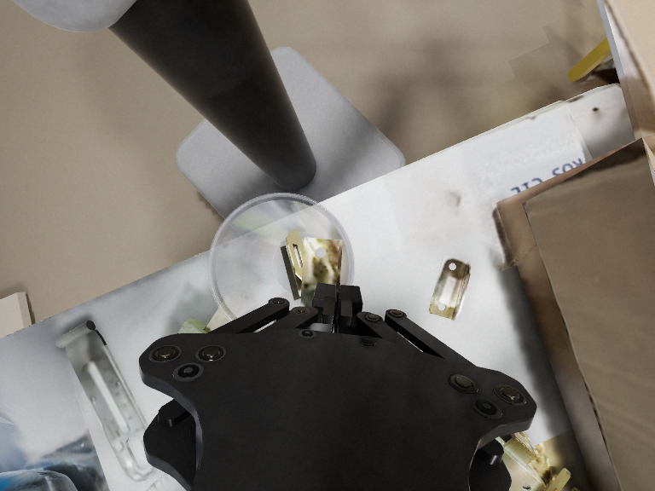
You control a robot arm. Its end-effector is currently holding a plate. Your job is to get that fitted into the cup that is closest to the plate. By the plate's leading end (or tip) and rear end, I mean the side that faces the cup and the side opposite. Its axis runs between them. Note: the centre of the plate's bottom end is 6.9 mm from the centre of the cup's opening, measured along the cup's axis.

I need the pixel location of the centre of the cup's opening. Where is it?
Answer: (279, 266)
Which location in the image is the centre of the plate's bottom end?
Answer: (320, 282)
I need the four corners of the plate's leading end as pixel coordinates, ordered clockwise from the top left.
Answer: (304, 236), (342, 239), (335, 326), (299, 323)
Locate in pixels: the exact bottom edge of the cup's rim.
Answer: (279, 337)
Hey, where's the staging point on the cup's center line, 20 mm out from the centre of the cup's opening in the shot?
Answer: (268, 267)
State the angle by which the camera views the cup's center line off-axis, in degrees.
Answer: 13°
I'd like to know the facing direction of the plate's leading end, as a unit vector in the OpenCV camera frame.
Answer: [0.03, -0.18, 0.98]
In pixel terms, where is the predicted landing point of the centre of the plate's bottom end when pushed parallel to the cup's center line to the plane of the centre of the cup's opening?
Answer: (322, 281)
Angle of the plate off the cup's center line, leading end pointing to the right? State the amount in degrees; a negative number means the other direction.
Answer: -3
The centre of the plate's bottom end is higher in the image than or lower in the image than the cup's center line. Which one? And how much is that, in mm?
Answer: Lower, 6.8 mm
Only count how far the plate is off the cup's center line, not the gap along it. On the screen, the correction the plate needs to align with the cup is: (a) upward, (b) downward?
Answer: (a) upward
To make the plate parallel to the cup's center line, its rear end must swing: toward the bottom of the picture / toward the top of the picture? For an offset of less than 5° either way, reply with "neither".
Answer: Up
